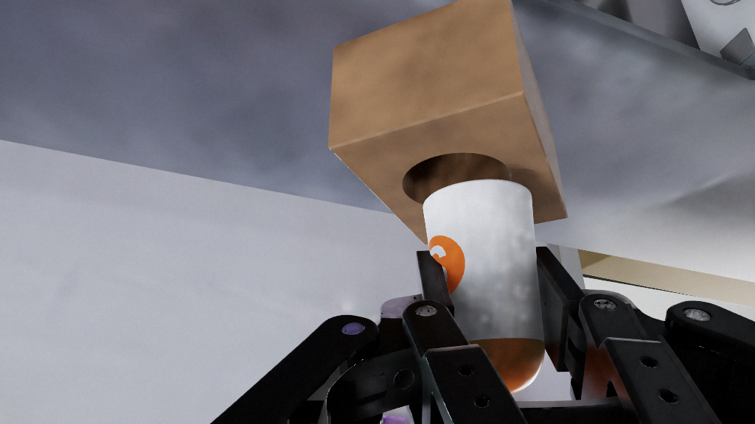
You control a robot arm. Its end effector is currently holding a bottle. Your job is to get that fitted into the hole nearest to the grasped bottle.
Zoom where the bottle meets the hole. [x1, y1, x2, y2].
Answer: [340, 100, 650, 410]
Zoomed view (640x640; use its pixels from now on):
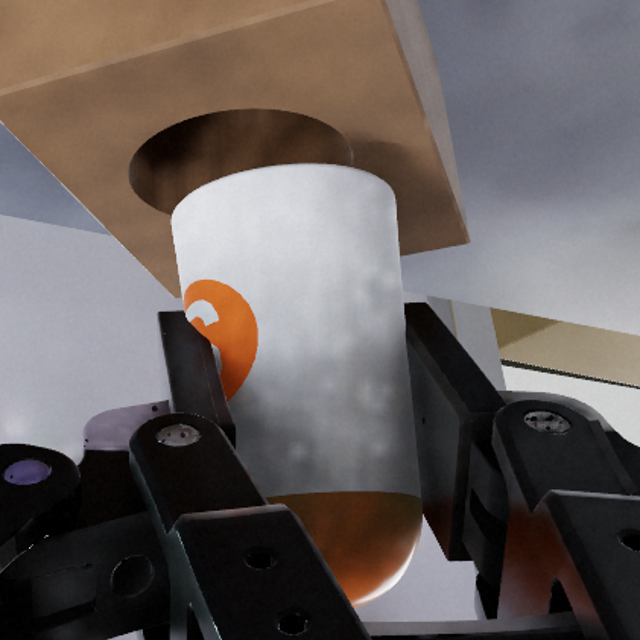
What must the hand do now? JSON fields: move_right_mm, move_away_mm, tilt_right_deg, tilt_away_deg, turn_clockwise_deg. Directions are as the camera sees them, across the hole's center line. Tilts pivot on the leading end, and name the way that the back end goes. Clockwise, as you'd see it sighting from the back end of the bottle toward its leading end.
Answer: {"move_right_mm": -6.0, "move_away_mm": 0.2, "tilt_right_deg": -1, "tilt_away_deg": -6, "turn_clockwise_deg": 0}
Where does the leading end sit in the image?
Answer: (281, 209)
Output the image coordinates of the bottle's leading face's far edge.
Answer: (282, 248)
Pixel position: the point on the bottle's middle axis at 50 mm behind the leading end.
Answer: (318, 536)
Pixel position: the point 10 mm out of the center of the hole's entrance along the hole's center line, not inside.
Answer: (243, 225)
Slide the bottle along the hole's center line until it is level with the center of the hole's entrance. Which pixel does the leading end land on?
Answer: (276, 167)
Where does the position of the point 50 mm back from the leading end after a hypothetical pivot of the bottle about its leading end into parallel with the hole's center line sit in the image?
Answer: (311, 530)
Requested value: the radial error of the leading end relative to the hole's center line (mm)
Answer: 6.0 mm
